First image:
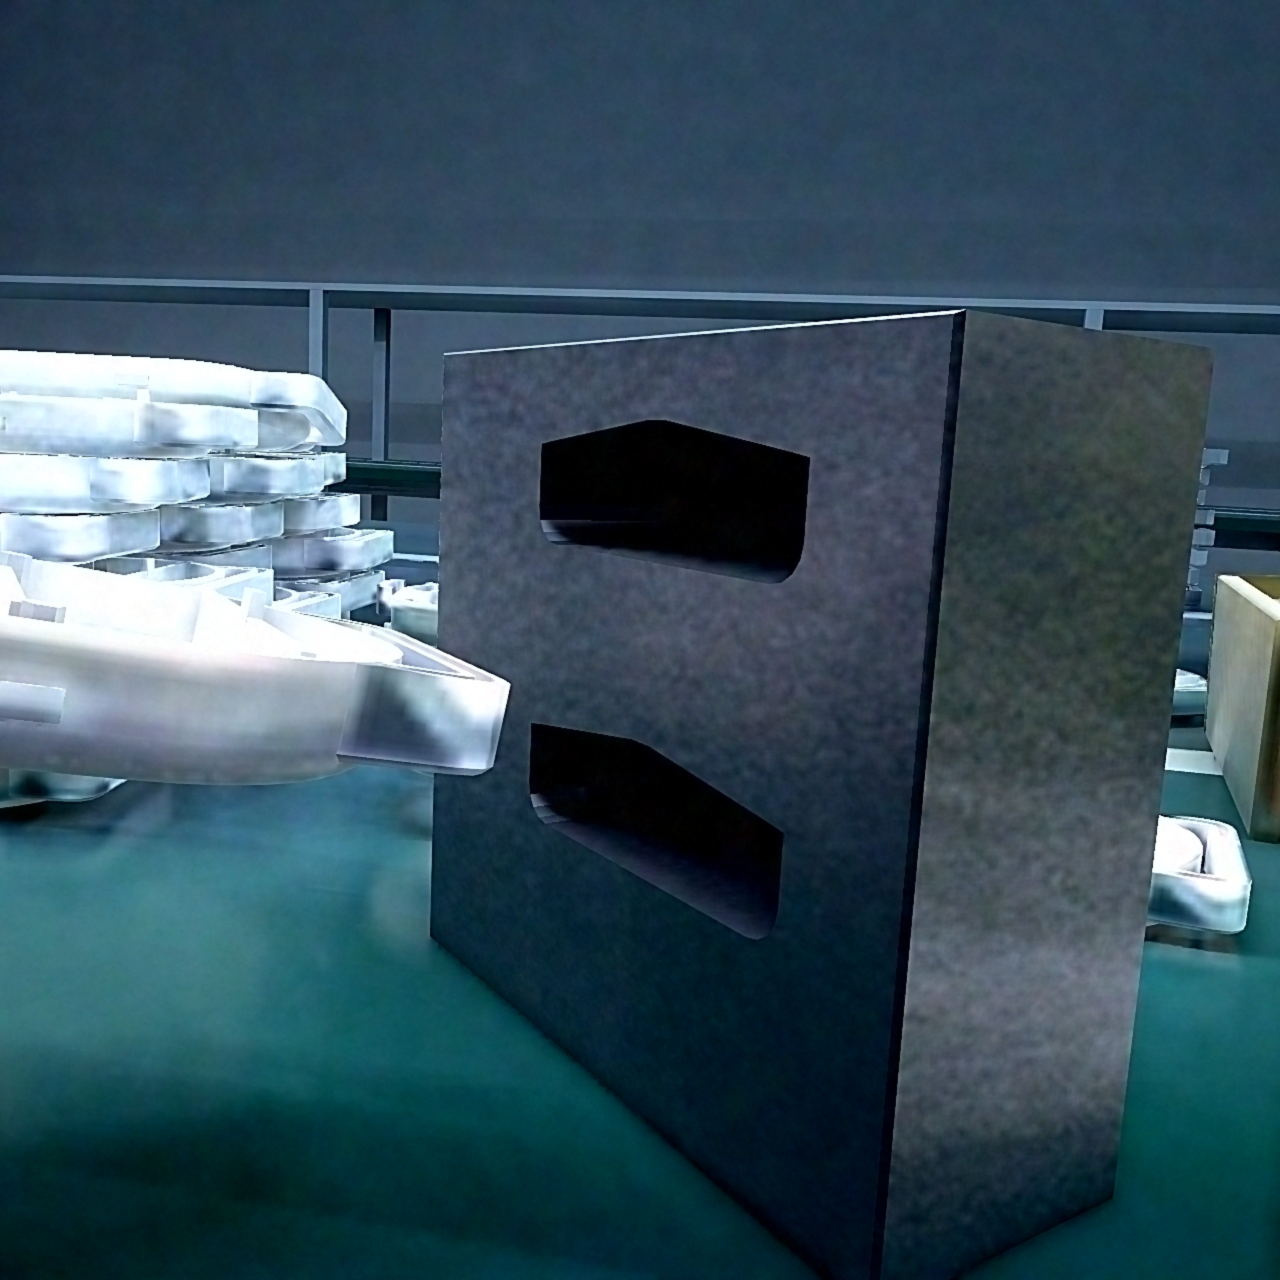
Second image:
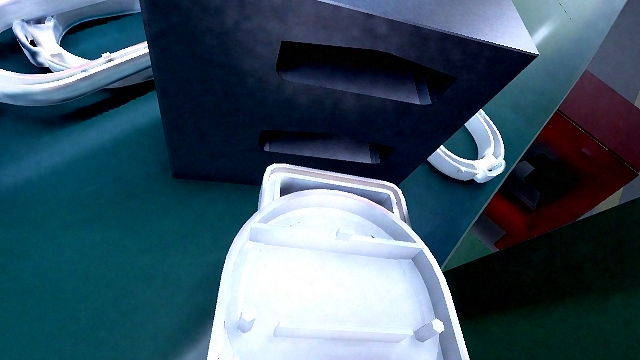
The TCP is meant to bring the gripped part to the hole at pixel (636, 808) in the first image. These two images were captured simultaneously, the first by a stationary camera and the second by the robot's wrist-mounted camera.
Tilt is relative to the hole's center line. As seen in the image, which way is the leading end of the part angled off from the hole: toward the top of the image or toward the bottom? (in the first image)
bottom
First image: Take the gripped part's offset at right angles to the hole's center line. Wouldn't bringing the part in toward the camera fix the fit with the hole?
Yes
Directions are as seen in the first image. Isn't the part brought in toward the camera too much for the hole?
No
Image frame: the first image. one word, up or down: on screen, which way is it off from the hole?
up
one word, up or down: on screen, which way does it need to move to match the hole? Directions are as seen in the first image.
down
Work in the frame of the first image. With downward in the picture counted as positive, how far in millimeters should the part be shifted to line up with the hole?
+17.8 mm
